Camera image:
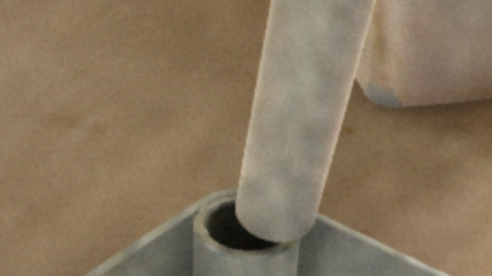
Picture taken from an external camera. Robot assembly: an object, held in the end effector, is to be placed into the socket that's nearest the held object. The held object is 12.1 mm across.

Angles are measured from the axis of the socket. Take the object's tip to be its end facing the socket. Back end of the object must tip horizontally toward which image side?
Left
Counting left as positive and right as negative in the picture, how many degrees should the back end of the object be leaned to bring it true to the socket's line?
5°
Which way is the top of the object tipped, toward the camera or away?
toward
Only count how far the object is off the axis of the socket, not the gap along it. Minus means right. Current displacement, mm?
-4.1 mm
